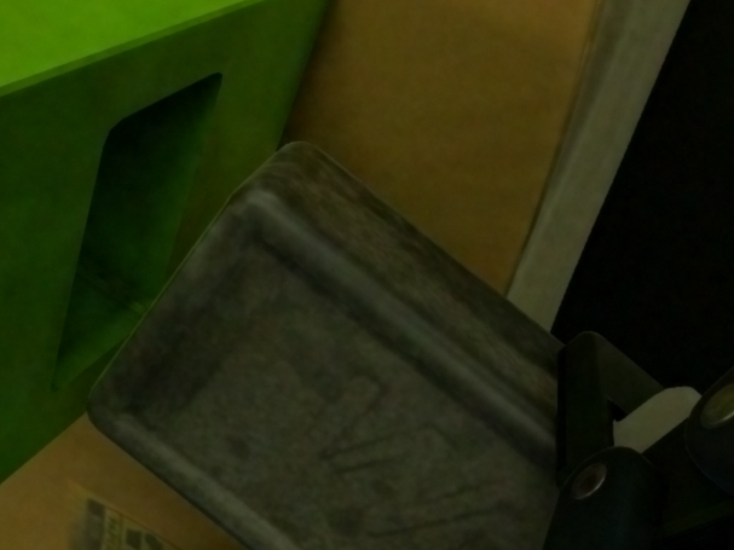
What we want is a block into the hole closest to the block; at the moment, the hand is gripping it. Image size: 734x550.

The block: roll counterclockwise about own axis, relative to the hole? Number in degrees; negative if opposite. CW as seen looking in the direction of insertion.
-10.8

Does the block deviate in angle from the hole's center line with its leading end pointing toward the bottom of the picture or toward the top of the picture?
up

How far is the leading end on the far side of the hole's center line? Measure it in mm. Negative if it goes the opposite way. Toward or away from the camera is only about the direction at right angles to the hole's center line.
-3.4

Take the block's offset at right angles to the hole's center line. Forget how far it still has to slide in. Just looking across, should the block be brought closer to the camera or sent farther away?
farther away

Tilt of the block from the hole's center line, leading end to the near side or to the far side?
near side

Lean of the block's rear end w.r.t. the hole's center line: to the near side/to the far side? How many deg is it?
16.0° to the far side

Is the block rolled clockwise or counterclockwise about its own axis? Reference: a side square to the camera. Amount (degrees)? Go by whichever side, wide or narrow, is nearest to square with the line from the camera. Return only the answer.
31.0° counterclockwise

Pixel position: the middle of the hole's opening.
x=134, y=237

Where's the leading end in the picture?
x=182, y=265

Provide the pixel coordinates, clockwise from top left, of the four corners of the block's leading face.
x=241, y=178, x=290, y=132, x=140, y=329, x=74, y=400

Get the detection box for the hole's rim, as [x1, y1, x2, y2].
[48, 68, 225, 398]

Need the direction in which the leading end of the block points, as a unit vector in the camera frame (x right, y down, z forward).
[-0.78, -0.63, -0.02]

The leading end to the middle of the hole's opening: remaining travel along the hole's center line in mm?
11.0 mm

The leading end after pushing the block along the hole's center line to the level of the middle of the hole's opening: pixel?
x=128, y=231

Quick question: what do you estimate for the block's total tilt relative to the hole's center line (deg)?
17.1
